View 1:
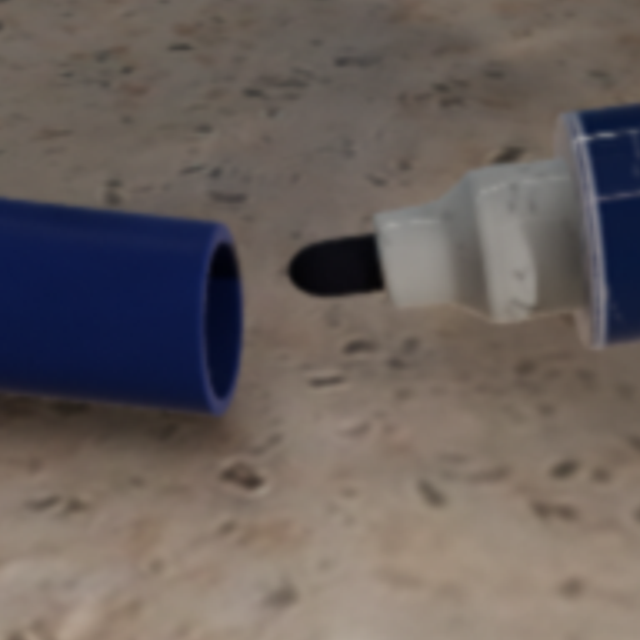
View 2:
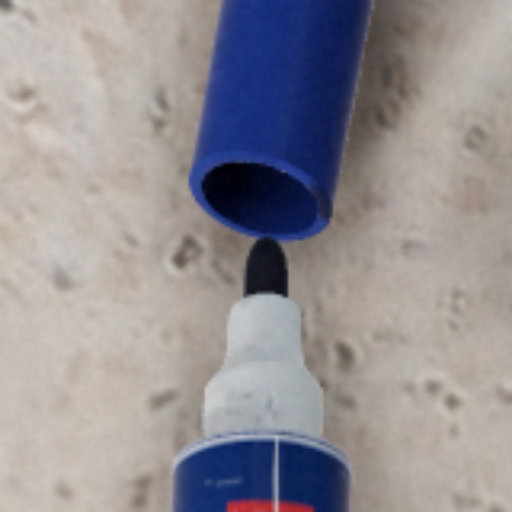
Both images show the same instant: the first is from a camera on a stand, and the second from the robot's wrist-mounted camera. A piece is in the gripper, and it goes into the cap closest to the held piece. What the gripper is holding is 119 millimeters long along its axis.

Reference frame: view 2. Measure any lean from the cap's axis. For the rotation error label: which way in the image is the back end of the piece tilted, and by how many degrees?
Right, 9°
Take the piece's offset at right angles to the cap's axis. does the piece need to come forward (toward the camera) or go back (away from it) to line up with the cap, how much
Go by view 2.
back, 4.1 mm
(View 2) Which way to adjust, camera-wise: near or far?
Far.
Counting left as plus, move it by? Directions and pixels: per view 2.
1.4 mm
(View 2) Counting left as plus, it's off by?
-1.4 mm
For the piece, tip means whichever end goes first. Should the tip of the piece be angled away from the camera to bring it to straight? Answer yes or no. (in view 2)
no
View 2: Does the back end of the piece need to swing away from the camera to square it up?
Yes
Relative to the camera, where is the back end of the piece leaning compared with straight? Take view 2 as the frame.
Toward the camera
